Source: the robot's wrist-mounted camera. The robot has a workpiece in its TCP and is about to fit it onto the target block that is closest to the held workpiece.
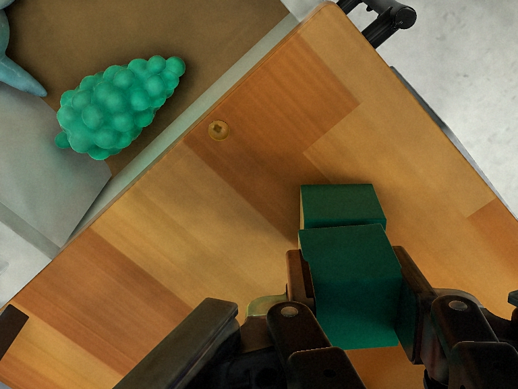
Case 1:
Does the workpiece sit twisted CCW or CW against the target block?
It sits twisted 2° CCW.
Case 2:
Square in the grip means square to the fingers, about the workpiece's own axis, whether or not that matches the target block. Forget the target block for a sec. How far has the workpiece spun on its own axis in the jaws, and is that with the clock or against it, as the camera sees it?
2 degrees against the clock
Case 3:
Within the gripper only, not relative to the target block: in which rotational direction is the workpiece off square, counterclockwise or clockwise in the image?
Counterclockwise
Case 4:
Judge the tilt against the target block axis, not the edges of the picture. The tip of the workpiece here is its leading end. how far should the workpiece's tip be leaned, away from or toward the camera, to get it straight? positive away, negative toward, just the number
+3°
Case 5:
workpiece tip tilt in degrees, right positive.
-3
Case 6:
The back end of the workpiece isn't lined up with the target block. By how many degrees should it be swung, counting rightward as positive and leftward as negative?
-3°
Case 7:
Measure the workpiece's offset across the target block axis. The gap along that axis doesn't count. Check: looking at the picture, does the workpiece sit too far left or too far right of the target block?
Too far left
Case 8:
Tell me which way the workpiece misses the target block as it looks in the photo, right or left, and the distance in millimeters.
Left, 2.1 millimeters
